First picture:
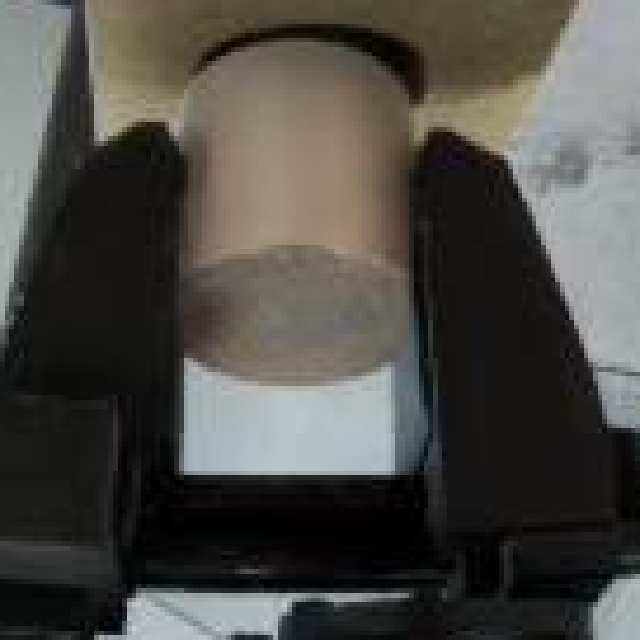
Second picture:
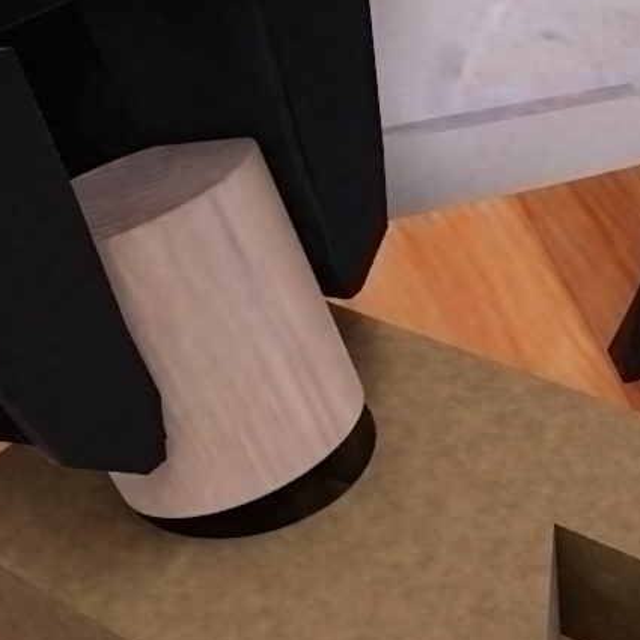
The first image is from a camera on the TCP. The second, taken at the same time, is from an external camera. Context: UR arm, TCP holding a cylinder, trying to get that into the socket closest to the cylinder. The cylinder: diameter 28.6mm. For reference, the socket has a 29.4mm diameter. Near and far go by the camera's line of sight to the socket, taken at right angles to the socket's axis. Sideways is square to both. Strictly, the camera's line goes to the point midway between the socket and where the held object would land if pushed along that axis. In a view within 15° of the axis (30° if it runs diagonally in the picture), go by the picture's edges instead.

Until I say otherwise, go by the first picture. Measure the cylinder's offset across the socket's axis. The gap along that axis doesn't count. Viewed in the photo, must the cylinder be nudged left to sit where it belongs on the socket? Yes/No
No

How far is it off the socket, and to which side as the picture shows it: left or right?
2.1 mm to the left

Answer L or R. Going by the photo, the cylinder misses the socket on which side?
L

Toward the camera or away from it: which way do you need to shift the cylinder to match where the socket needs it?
Toward

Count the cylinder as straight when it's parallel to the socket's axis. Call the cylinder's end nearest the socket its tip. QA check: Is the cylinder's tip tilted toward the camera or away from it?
The tip is tilted 15° away from the camera.

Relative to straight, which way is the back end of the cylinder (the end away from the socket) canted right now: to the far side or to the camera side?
Camera side
